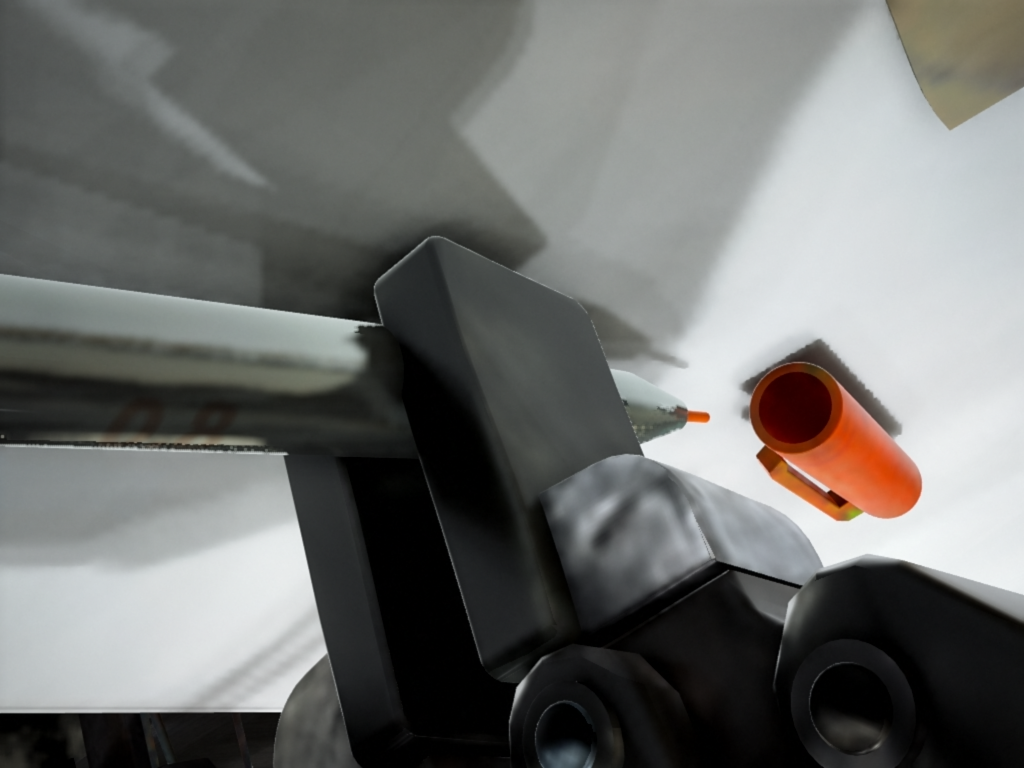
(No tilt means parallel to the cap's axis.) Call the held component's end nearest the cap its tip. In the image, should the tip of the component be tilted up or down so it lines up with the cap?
down
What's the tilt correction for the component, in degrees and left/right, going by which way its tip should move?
9° left
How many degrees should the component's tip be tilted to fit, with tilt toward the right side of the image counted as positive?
-9°
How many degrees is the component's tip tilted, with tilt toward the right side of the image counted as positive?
9°
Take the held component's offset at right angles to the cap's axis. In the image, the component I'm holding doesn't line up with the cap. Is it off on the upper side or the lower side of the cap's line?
lower
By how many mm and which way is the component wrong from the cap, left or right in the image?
7.2 mm left
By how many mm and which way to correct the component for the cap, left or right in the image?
7.2 mm right
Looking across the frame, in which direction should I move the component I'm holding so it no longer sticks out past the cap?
To the right.
